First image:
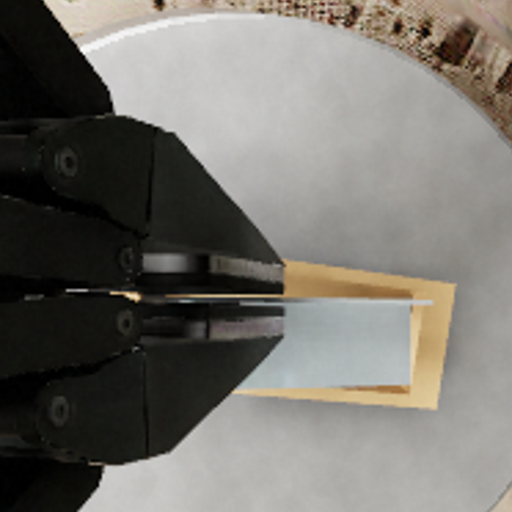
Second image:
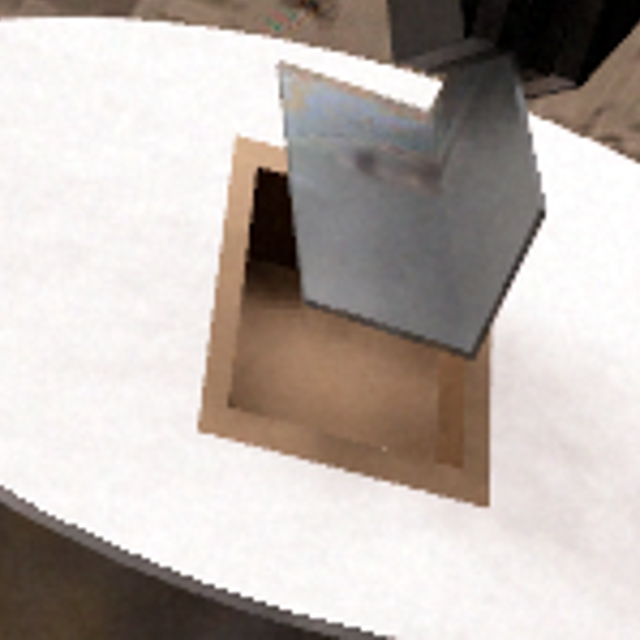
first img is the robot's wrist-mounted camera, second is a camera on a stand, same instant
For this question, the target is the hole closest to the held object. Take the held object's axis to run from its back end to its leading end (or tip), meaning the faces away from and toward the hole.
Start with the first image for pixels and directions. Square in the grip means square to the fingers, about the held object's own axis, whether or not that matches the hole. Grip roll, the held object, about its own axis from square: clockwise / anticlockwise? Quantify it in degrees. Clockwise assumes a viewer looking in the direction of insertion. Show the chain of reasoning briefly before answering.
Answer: Across its leading end, its midline runs from (284, 388) to (284, 298)
Square in the fingers, that would run from (283, 388) to (285, 298)
So it's rolled about 1° anticlockwise
Final answer: 1 deg anticlockwise
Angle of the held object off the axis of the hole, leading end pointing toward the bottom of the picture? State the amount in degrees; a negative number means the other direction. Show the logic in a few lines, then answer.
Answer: Leading end at (284, 343)
10 mm back along its center line: (292, 345)
If it were straight, that would be at (289, 351)
The difference has a component of 6.2 px toward the top of the picture
At about 5.44 px/mm, that's 6.2 / 5.44 = 1.1 mm
Its back end leans asin(1.1 / 10) = 6° that way, so its leading end points toward the bottom of the picture
Final answer: 6
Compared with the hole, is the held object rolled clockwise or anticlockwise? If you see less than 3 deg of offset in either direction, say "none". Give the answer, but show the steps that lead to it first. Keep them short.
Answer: Across its leading end, its midline runs from (284, 388) to (284, 298)
Matched to the hole, that would run from (279, 388) to (290, 298)
So it's rolled about 7° anticlockwise
Final answer: anticlockwise
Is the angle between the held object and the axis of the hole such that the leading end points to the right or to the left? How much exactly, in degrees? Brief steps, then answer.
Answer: Leading end at (284, 343)
10 mm back along its center line: (292, 345)
If it were straight, that would be at (289, 351)
The difference has a component of 2.9 px to the right
At about 5.96 px/mm, that's 2.9 / 5.96 = 0.5 mm
Its back end leans asin(0.5 / 10) = 3° that way, so its leading end points to the left
Final answer: 3 deg left
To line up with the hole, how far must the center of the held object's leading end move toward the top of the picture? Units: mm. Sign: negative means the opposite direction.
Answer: 1.1
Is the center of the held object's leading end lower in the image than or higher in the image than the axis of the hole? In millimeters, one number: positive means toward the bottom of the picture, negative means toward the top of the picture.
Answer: 1.1
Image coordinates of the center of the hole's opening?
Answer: (286, 329)
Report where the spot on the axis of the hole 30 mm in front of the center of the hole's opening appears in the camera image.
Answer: (302, 353)
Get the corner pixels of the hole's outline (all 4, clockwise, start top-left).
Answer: (143, 253), (425, 292), (409, 395), (128, 371)
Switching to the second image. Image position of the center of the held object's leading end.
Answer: (371, 207)
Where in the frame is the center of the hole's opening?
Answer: (354, 310)
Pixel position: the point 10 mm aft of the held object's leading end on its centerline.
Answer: (411, 122)
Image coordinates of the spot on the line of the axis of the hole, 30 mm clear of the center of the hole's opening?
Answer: (440, 38)
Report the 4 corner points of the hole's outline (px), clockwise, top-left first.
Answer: (256, 165), (468, 223), (462, 469), (228, 407)
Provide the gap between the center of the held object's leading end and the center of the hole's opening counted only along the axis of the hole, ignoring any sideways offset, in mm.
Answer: 10.6
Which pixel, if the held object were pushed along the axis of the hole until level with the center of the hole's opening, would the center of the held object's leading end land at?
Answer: (341, 302)
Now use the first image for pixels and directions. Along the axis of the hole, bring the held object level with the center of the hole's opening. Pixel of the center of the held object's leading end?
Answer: (279, 335)
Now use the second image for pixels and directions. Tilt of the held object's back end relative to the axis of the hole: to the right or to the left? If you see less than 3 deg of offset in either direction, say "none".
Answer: right
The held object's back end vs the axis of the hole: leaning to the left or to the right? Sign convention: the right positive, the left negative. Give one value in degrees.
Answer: 7
